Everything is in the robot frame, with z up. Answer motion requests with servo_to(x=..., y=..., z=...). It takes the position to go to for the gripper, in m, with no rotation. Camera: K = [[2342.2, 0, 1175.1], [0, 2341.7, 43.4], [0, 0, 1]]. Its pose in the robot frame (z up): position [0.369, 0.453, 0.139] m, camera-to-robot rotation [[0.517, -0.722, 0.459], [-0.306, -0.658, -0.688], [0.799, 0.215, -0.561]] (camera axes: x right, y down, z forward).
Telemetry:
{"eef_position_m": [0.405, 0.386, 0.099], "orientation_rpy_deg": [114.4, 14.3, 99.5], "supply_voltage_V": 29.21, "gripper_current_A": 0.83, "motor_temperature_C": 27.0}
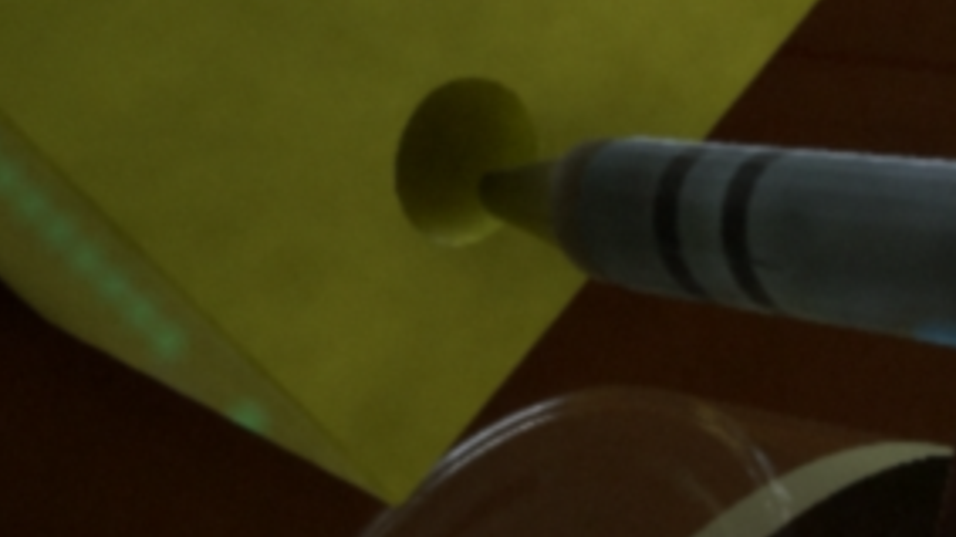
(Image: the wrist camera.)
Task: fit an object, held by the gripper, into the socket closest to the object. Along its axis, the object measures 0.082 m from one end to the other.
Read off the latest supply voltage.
29.21 V
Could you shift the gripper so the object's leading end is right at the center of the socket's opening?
servo_to(x=0.406, y=0.388, z=0.098)
